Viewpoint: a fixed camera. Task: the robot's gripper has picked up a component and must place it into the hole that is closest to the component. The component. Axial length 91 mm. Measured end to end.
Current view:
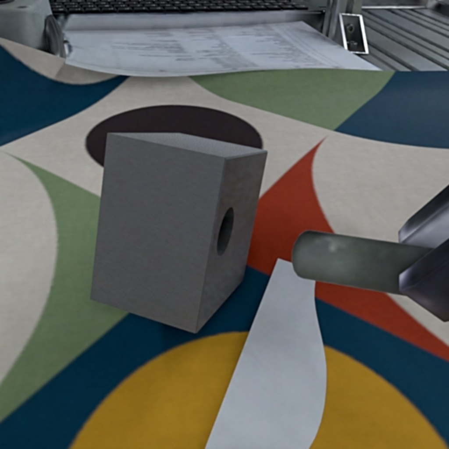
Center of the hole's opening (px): (225, 231)
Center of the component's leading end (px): (292, 252)
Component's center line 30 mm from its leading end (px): (387, 267)
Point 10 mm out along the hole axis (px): (254, 238)
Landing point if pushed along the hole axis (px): (226, 235)
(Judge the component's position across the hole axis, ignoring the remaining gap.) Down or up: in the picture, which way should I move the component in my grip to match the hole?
up
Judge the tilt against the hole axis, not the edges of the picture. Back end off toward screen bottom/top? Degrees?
Toward screen top, 5.4°
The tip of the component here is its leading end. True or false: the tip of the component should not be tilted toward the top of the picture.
False
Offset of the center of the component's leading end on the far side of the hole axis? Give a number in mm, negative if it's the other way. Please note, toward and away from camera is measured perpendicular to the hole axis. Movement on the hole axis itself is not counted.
2.6
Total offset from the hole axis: 2.8 mm
